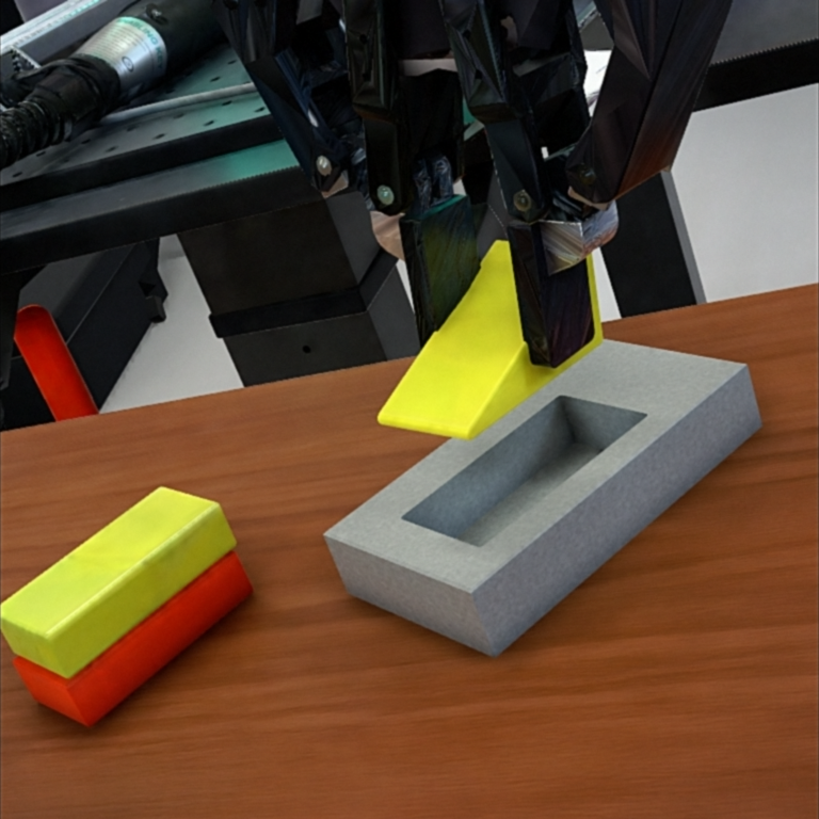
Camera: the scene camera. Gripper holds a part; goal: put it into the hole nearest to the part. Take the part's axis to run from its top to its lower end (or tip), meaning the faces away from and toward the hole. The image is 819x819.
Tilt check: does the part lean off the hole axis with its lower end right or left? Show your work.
Lower end at [494, 383]
20 mm back along its center line: [481, 310]
If it were straight, that would be at [471, 314]
The difference has a component of 11.7 px right
At about 4.06 px/mm, that's 11.7 / 4.06 = 2.9 mm
Its top leans asin(2.9 / 20) = 8° that way, so its lower end points left
Answer: left

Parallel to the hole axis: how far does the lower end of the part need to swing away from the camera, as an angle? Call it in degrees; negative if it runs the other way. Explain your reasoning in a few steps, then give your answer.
If it were straight, the part would be seen about 64° from end-on
It's seen about 66° from end-on
Its top leans 66 - 64 = 2° away from the camera, so its lower end points toward the camera
Answer: 2

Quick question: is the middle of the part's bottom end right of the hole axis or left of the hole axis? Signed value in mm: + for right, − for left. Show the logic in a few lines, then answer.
Lower end at [494, 383], hole at [524, 466]
Gap along the axis ≈ 25.6 mm
Pushed straight in, it lands at [522, 466]
Its miss has a component of 2.2 px left
Scale that way ≈ 3.85 px/mm
Offset = 2.2 / 3.85 = 0.6 mm
Answer: -0.6

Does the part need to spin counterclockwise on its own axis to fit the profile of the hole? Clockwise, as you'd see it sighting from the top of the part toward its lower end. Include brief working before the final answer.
Across its lower end, its midline runs from [448, 376] to [542, 390]
Matched to the hole, that would run from [455, 372] to [535, 395]
So it's rolled about 11° counterclockwise
Answer: no
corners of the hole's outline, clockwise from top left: [398, 518], [560, 394], [649, 414], [483, 548]
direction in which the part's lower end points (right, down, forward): [0.18, 0.89, 0.41]
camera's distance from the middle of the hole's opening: 38.3 cm
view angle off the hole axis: 60 degrees
